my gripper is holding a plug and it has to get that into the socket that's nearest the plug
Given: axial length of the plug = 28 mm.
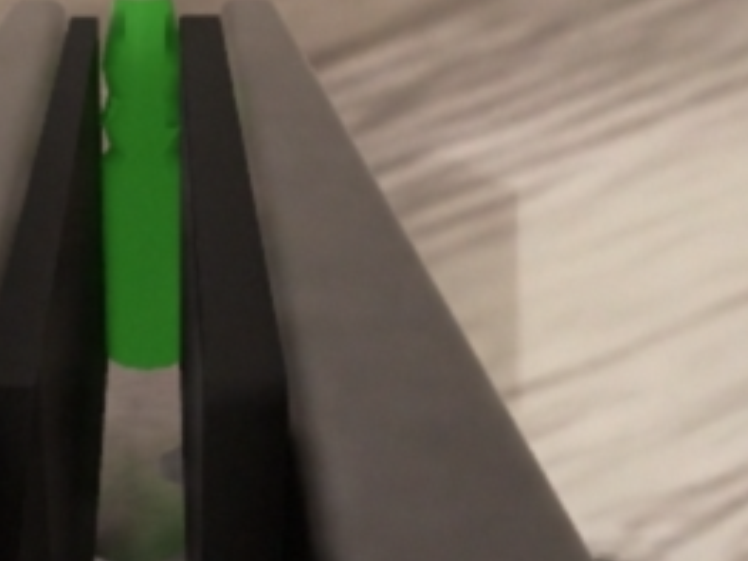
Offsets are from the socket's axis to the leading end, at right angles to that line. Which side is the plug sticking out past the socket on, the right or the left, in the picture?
left

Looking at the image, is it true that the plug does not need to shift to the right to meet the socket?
No

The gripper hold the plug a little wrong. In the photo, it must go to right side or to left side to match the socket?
Right side

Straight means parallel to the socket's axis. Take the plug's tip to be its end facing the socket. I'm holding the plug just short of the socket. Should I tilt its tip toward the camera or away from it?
Toward the camera.

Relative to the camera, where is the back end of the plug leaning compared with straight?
Toward the camera

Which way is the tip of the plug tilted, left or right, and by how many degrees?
Left, 4 degrees

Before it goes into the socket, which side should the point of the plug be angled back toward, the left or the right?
It should be angled back toward the right.

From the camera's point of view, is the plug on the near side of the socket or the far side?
The far side.
